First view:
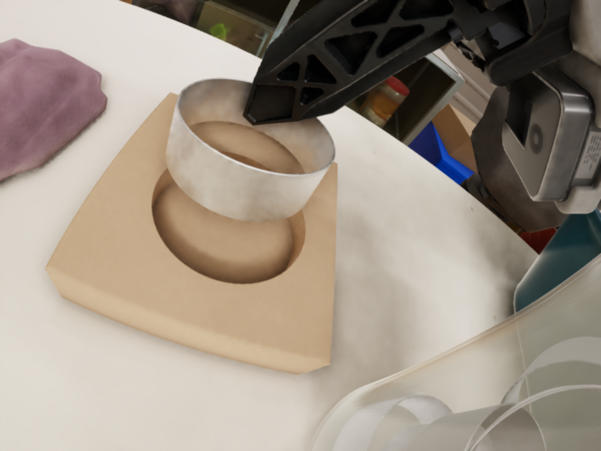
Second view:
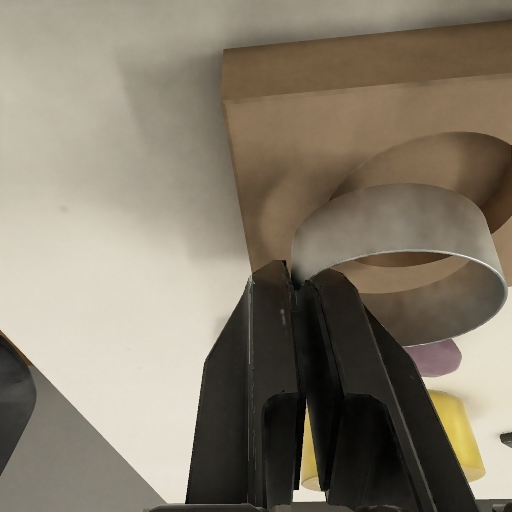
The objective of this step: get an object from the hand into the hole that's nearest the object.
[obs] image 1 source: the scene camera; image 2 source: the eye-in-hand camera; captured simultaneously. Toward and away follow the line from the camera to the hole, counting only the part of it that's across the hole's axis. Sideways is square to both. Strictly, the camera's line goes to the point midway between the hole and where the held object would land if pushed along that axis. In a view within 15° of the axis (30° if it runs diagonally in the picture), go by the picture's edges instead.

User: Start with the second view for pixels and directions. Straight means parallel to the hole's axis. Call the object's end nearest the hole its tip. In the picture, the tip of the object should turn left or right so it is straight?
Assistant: left
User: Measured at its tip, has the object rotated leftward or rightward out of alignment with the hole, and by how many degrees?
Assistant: Rightward, 5°
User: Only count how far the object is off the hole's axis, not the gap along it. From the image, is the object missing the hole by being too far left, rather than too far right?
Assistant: Yes
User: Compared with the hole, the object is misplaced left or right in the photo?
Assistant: Left
